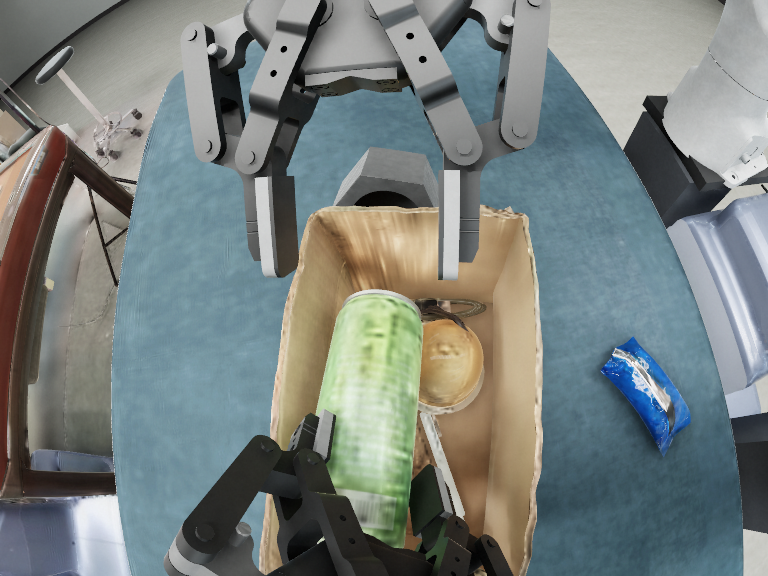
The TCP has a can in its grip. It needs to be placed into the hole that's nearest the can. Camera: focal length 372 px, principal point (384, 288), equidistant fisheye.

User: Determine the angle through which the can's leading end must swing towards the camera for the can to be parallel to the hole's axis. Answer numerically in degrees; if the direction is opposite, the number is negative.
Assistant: -2
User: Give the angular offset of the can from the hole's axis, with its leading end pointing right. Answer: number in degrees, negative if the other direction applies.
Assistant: -1
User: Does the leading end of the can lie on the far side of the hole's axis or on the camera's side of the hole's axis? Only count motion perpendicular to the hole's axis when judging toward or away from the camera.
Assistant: Far side
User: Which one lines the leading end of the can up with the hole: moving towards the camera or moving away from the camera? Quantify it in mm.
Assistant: Towards, 4 mm
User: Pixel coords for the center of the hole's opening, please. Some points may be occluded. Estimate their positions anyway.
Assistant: (386, 221)
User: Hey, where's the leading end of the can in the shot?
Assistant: (381, 314)
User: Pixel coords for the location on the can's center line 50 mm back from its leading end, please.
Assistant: (371, 383)
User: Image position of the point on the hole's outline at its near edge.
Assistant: (391, 191)
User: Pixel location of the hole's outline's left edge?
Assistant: (350, 214)
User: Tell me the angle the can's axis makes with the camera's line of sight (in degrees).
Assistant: 56°
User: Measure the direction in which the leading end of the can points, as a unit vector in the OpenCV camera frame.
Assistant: [0.11, -0.77, 0.62]
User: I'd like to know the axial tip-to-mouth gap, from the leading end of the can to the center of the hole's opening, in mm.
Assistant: 92 mm
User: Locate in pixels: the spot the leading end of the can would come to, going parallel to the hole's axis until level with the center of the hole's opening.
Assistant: (395, 226)
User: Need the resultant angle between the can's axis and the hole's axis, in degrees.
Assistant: 3°
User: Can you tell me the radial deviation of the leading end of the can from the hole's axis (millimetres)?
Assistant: 10 mm
